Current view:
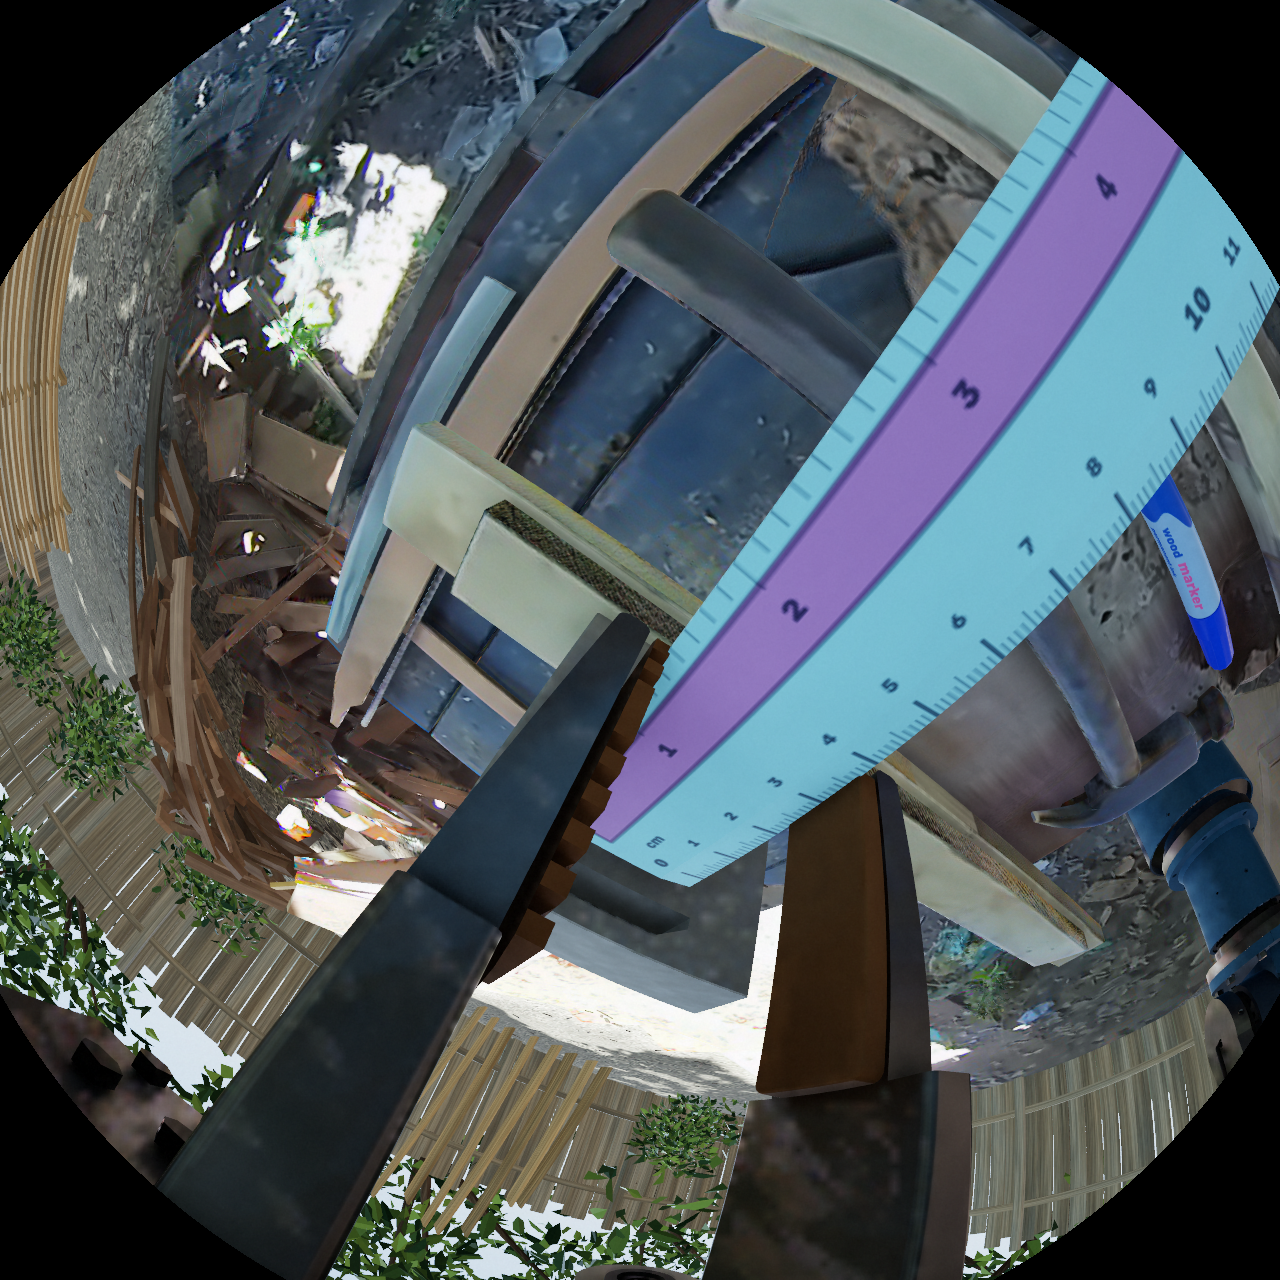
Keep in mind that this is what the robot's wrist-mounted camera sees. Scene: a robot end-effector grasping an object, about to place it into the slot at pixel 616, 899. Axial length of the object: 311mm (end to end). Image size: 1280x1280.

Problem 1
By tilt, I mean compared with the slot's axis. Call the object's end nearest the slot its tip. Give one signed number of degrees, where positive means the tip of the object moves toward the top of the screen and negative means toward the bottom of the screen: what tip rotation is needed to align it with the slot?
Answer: -2
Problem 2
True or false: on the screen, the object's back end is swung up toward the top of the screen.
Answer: False
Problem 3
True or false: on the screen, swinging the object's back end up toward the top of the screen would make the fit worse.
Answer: False
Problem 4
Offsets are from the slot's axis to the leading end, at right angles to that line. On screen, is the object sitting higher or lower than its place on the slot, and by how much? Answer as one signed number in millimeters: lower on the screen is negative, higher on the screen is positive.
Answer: +6.6 mm
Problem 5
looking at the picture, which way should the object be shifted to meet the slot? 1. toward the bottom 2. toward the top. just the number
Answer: 1
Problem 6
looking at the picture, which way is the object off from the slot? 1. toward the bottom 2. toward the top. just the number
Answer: 2
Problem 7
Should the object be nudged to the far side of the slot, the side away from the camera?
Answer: Yes
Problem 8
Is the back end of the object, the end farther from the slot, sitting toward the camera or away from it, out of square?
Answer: Toward the camera
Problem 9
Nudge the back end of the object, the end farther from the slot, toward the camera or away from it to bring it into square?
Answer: Away from it
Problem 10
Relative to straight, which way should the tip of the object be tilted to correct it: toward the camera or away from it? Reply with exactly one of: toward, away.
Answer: toward
